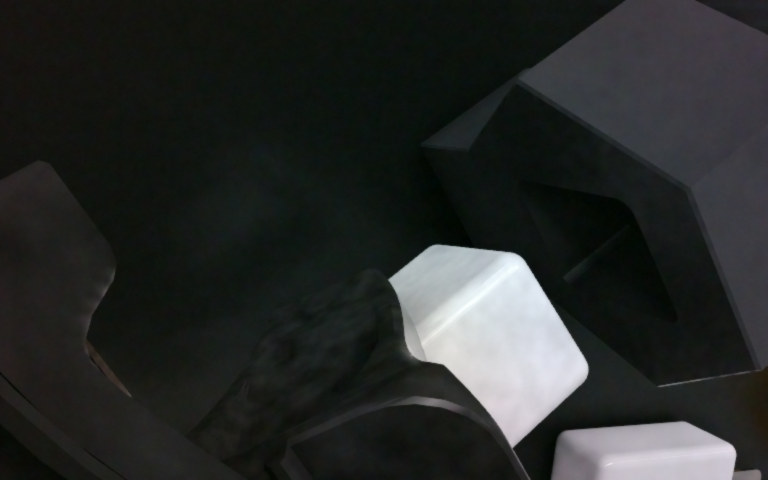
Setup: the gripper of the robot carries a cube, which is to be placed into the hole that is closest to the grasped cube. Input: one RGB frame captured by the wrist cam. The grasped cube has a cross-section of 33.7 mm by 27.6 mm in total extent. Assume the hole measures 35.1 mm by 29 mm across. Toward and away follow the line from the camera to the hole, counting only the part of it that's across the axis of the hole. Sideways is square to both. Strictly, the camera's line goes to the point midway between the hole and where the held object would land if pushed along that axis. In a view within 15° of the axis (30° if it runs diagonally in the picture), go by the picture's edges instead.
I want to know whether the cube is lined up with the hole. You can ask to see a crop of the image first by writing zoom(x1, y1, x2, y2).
zoom(338, 30, 768, 460)
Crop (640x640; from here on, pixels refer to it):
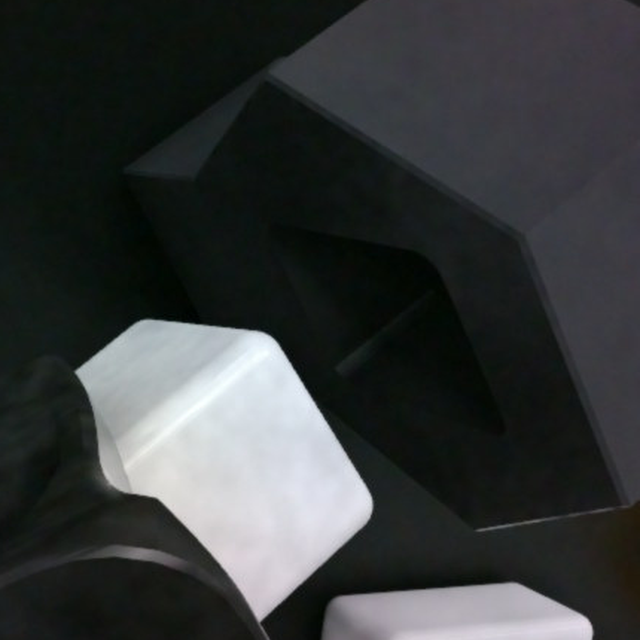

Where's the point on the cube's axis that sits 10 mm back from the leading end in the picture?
[200, 452]

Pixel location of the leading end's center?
[258, 402]

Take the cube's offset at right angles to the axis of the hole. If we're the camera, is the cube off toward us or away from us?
toward us

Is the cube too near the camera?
Yes

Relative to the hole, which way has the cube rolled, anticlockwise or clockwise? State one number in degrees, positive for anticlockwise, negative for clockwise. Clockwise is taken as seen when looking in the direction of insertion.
+9

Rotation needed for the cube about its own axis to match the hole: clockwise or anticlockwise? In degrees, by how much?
9° clockwise

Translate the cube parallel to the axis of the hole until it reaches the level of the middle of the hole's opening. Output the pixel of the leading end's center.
[384, 300]

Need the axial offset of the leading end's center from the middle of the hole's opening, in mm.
22

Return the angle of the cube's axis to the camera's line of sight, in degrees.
70

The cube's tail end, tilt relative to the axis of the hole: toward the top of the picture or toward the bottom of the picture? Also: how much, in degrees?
1° down

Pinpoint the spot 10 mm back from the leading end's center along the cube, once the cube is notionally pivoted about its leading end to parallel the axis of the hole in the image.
[199, 451]

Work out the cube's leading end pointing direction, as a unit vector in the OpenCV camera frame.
[0.76, -0.59, 0.28]

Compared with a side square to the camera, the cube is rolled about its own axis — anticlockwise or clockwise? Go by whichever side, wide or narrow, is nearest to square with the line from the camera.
clockwise

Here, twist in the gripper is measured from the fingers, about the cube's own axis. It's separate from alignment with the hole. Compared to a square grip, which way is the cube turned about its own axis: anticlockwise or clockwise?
anticlockwise
